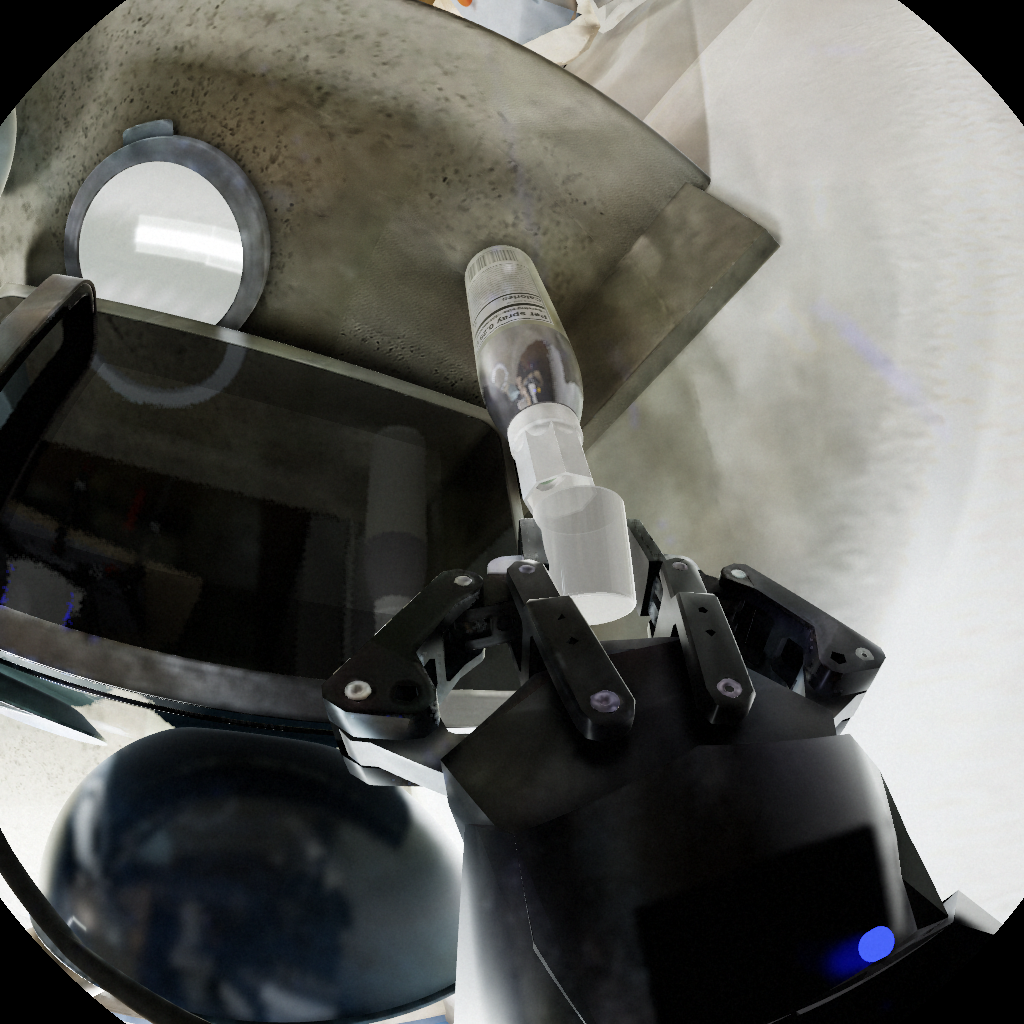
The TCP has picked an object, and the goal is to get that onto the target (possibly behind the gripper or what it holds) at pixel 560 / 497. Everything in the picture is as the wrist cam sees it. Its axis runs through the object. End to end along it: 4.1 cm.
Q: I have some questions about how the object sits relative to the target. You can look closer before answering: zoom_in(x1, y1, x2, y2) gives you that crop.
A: zoom_in(470, 440, 670, 640)
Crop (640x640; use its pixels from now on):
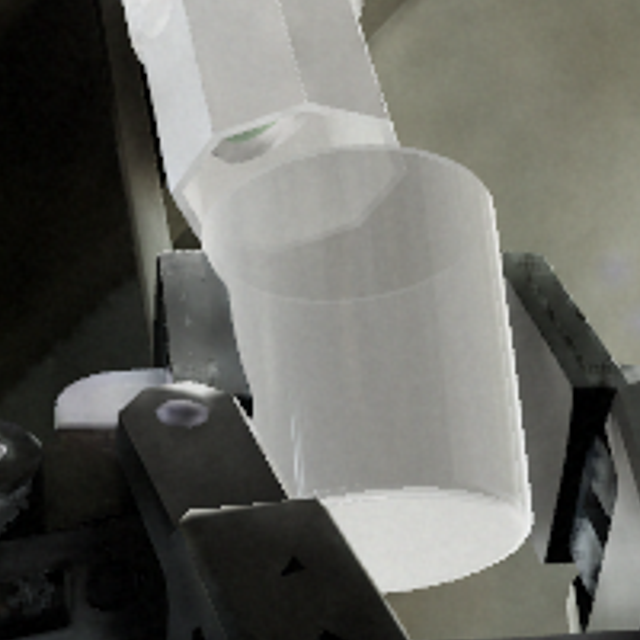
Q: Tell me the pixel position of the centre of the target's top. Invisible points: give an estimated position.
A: [290, 182]
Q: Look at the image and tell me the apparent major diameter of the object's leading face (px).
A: 292 px
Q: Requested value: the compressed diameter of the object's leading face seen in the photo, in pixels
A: 156 px
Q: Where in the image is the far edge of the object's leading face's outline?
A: [364, 300]
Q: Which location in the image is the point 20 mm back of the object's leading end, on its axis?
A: [364, 378]
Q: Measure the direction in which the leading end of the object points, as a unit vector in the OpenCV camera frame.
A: [-0.02, -0.84, 0.54]
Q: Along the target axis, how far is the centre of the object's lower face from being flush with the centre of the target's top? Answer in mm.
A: 7.8 mm
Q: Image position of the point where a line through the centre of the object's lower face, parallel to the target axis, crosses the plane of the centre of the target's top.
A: [334, 180]
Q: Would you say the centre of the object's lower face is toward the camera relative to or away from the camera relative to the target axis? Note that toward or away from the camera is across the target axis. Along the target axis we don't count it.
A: away
